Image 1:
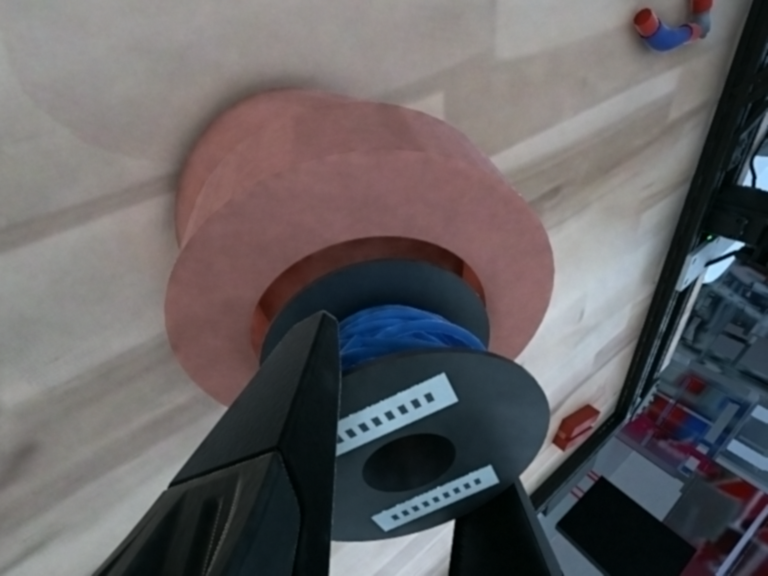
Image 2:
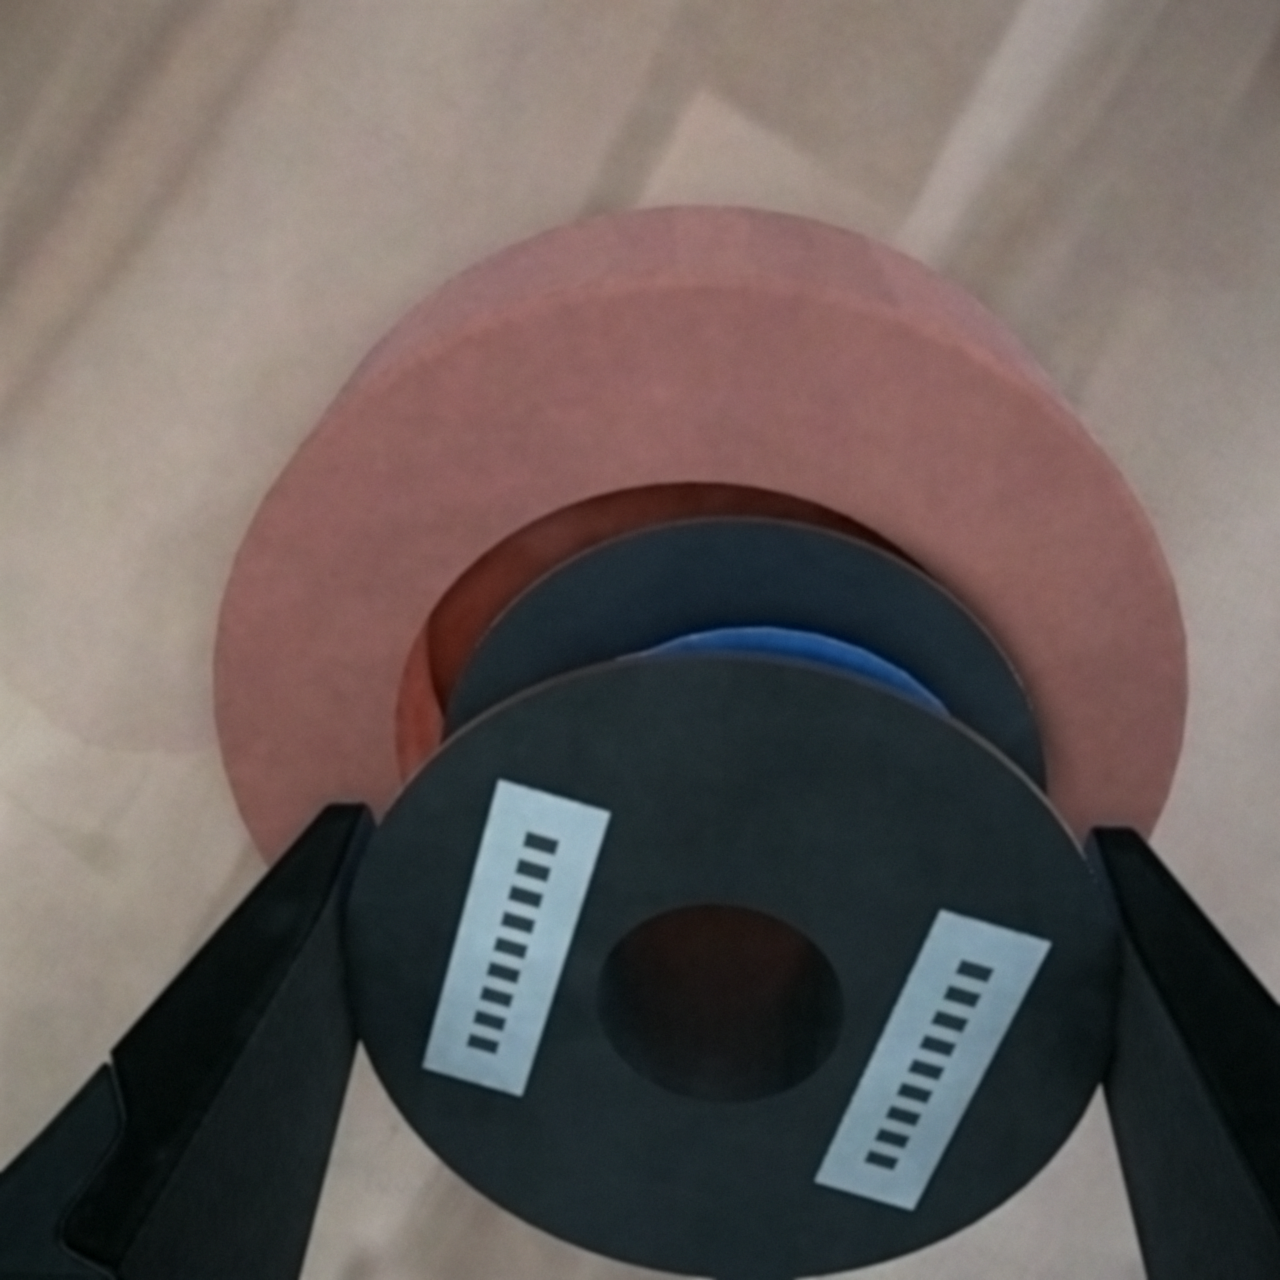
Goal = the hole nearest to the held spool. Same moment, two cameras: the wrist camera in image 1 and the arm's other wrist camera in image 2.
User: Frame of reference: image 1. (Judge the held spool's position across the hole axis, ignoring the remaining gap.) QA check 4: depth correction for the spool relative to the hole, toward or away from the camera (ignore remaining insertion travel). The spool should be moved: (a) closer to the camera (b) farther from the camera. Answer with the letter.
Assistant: a
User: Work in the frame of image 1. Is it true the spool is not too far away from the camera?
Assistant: No
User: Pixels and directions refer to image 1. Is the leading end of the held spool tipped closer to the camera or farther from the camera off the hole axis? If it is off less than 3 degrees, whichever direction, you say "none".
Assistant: farther
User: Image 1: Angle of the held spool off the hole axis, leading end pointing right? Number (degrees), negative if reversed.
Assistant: -3
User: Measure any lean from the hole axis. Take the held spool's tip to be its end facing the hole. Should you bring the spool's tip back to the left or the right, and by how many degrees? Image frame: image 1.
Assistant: The right, 3°
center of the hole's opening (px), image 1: [372, 333]
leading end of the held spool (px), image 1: [379, 357]
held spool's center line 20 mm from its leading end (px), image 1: [394, 409]
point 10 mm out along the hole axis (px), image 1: [378, 359]
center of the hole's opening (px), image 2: [693, 758]
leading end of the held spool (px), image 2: [734, 801]
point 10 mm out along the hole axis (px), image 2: [693, 809]
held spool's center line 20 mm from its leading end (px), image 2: [727, 901]
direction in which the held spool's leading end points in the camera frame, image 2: [0.11, -0.41, 0.91]
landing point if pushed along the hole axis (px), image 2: [733, 775]
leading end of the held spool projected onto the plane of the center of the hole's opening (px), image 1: [376, 344]
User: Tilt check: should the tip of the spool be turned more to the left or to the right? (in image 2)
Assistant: left
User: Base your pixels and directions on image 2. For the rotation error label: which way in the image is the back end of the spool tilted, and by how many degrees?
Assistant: Left, 4°
